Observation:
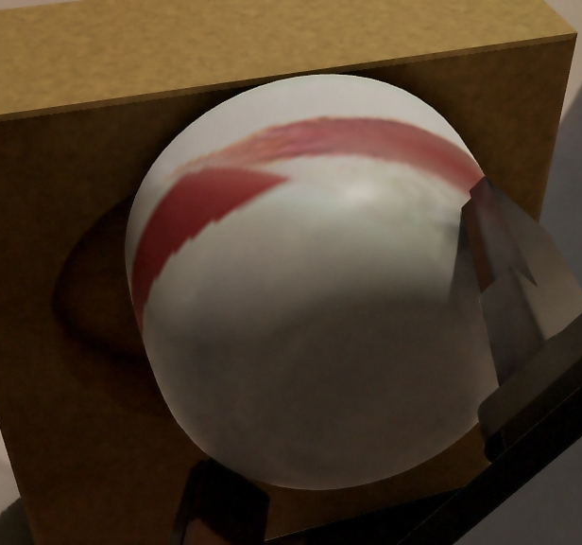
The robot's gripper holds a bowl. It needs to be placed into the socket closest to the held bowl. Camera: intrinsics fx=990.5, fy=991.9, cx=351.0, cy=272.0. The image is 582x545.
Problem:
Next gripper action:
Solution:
Swing the bowl's rear end 2 deg right and 3 deg to the far side, pivoting on its leading end. Shift the bowl 22.7 mm left and 17.2 mm to the far side. Then guide it straight in.
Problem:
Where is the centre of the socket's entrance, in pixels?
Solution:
[224, 301]
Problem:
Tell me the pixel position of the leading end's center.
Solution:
[305, 233]
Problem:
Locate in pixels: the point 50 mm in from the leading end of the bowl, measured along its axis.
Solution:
[374, 397]
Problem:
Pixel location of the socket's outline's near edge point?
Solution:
[164, 176]
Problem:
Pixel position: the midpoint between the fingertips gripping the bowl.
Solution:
[358, 361]
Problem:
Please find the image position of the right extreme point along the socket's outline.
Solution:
[378, 236]
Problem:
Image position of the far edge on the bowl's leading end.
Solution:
[348, 349]
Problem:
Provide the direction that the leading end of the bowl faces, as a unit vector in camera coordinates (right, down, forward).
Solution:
[-0.28, -0.61, 0.74]
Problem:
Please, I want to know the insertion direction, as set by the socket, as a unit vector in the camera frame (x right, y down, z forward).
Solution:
[-0.33, -0.63, 0.70]
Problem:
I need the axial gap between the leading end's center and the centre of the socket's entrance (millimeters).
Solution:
8.5 mm
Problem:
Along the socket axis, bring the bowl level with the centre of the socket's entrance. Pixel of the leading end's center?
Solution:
[294, 210]
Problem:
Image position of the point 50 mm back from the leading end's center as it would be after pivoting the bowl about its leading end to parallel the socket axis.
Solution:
[387, 400]
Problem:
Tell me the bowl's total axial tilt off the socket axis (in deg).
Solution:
4 deg
